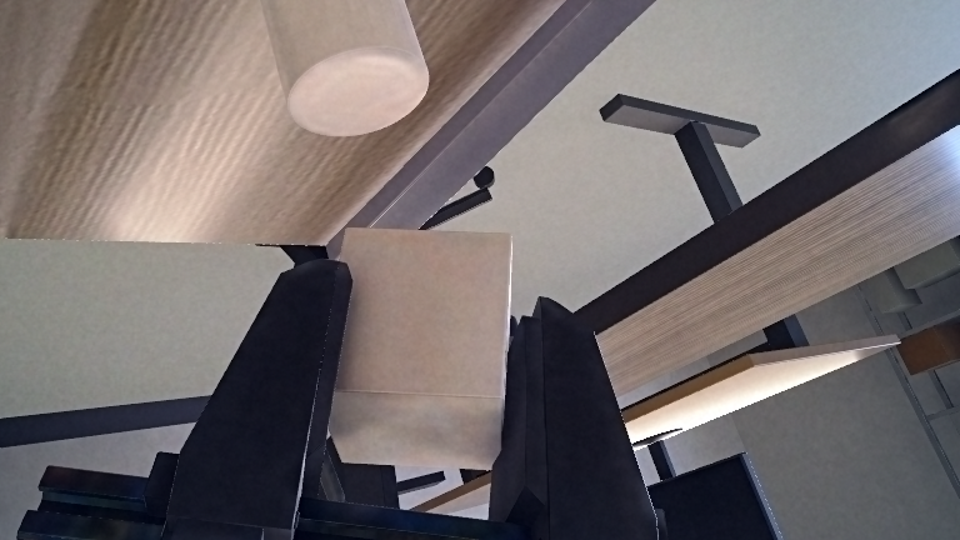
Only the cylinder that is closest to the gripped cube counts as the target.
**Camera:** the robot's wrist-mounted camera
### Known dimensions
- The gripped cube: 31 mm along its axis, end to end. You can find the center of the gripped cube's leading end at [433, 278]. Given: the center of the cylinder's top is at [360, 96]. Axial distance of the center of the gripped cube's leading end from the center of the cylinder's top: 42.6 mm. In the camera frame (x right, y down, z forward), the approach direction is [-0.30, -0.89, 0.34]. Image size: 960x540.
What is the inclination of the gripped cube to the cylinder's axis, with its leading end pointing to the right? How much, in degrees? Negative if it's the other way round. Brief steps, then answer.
Leading end at [433, 278]
30 mm back along its center line: [415, 428]
If it were straight, that would be at [481, 433]
The difference has a component of 60.9 px to the left
At about 5.96 px/mm, that's 60.9 / 5.96 = 10.2 mm
Its rear end leans asin(10.2 / 30) = 20° that way, so its leading end points to the right
Final answer: 20
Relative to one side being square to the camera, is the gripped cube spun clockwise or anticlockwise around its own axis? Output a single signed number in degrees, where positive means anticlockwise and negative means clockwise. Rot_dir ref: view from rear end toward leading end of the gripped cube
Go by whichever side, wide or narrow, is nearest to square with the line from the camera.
8
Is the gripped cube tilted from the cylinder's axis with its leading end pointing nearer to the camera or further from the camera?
Further
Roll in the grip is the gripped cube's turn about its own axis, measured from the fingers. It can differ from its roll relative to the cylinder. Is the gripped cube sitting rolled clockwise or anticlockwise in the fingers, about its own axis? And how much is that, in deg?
Anticlockwise, 13°
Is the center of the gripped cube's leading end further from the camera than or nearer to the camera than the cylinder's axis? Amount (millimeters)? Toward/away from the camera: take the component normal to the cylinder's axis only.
Nearer, 0.4 mm
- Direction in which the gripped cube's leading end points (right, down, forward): [0.07, -0.81, 0.58]
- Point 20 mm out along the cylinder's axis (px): [385, 180]
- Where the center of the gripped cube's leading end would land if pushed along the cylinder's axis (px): [376, 91]
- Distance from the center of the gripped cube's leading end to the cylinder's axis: 3.4 mm
